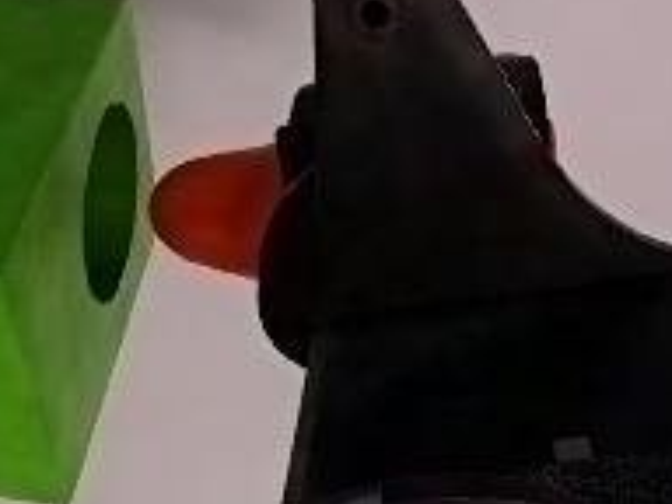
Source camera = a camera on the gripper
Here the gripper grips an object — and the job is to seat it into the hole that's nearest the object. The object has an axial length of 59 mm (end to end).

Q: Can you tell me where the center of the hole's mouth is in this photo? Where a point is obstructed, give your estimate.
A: (111, 203)

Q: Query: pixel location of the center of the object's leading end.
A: (149, 206)

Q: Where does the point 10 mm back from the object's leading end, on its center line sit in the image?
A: (215, 211)

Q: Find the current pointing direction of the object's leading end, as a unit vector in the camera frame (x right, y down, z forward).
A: [-0.99, -0.06, 0.12]

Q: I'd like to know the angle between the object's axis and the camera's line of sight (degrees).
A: 78°

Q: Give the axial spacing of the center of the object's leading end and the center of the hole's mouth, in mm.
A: 7.3 mm

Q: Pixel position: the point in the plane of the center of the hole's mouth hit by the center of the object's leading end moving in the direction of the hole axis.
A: (101, 202)
